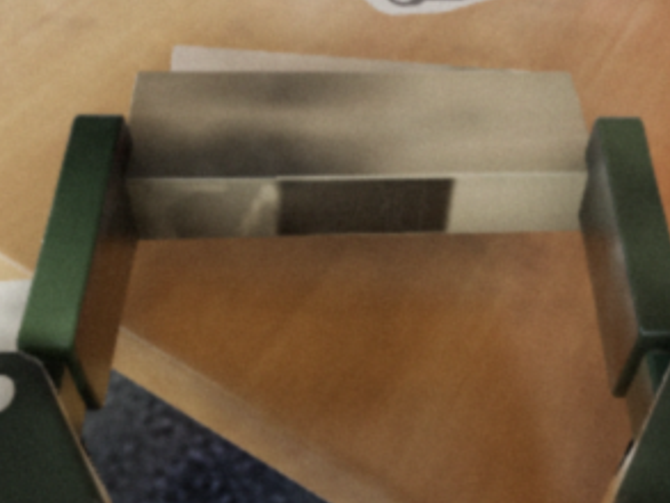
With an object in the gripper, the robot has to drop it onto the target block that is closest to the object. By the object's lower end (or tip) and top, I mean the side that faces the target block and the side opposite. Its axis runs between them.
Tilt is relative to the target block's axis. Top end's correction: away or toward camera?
away

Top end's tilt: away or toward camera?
toward

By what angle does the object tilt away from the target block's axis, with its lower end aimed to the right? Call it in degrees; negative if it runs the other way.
5

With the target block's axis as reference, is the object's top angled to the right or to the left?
Left

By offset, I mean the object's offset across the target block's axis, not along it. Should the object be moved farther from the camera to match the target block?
Yes

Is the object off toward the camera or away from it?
toward
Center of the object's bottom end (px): (359, 180)
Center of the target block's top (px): (360, 96)
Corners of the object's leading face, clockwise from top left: (143, 131), (556, 128), (585, 232), (125, 242)
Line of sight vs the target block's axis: 48°
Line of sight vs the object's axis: 42°
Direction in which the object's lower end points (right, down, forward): [-0.09, 0.76, 0.64]
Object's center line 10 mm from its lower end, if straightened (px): (367, 139)
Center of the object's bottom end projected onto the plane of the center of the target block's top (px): (354, 205)
